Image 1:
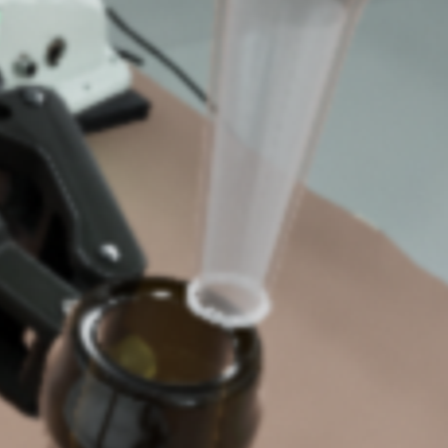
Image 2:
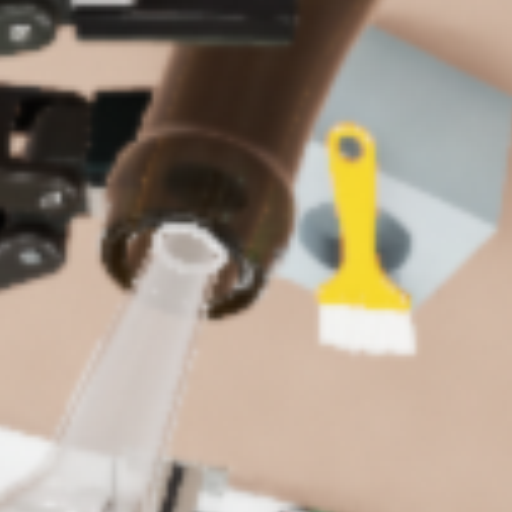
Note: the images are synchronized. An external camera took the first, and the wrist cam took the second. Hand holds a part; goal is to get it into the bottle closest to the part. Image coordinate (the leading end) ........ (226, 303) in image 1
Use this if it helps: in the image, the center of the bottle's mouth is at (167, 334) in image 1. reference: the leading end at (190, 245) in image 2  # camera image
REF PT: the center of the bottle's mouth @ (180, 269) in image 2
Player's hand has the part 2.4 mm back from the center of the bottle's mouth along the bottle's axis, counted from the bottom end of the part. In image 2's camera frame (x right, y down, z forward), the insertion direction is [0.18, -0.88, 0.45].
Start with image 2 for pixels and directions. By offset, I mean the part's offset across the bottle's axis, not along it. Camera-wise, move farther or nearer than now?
Farther
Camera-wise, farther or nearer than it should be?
Nearer
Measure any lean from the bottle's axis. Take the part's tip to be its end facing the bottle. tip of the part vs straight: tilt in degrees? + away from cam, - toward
-2°
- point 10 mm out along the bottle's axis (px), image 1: (181, 276)
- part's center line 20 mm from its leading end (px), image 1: (251, 178)
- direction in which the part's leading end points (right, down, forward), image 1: [-0.11, 0.72, 0.68]
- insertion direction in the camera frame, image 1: [-0.17, 0.70, 0.70]
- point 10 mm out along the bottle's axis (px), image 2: (164, 317)
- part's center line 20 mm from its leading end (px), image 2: (148, 347)
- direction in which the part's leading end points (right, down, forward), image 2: [0.24, -0.87, 0.43]
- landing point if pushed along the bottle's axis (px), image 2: (193, 234)
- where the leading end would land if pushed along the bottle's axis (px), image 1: (223, 316)
